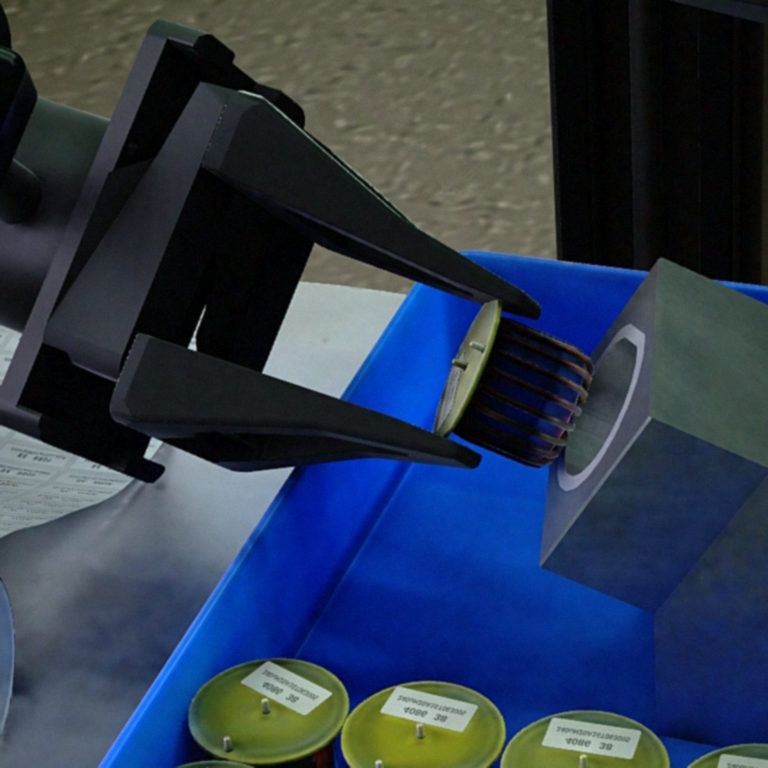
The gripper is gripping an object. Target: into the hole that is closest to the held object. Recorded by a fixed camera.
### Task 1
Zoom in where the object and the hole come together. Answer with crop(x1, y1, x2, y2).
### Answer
crop(390, 280, 670, 560)
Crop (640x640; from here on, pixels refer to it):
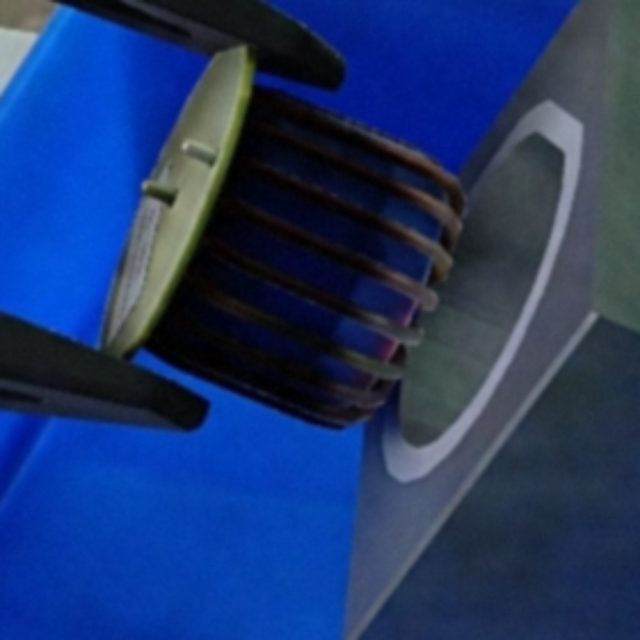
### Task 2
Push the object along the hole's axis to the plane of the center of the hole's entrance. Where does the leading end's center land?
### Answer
(432, 308)
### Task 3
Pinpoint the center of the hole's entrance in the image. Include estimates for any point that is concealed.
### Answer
(480, 284)
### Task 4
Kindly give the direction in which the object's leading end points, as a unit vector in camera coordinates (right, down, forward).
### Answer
[0.92, 0.38, 0.14]
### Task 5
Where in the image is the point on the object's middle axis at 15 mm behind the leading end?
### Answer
(276, 243)
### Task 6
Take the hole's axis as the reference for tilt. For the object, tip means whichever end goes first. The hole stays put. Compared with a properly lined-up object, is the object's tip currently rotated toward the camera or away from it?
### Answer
The tip is rotated 3° toward the camera.
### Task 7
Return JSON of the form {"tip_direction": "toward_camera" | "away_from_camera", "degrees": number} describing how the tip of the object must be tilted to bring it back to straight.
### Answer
{"tip_direction": "away_from_camera", "degrees": 3}
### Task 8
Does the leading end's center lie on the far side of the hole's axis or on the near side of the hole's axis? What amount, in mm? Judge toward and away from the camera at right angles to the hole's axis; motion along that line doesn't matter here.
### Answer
Far side, 12.8 mm
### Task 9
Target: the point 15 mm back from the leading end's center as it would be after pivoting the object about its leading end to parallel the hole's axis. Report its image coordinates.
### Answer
(279, 242)
